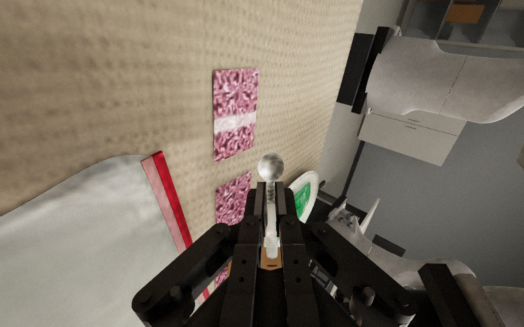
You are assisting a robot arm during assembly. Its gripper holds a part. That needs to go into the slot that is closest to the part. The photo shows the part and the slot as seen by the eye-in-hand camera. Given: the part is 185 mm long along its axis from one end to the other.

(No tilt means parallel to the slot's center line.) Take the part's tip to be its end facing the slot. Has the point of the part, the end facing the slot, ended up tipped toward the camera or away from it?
Away from it

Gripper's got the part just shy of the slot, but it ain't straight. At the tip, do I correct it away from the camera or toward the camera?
Toward

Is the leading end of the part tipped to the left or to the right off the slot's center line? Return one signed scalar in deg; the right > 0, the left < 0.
-1

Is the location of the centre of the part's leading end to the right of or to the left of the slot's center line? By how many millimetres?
Right, 0.8 mm

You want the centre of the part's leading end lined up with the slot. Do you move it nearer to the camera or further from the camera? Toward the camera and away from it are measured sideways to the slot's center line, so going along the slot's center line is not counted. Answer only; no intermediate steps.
Further

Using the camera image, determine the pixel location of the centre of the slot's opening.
(271, 265)

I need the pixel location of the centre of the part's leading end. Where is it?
(272, 258)

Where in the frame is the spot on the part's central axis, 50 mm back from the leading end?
(271, 241)

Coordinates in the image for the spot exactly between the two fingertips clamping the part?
(270, 196)

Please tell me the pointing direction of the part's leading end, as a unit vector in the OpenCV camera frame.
[0.04, 0.67, 0.74]

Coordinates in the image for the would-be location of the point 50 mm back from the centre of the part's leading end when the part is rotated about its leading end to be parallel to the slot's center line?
(270, 236)
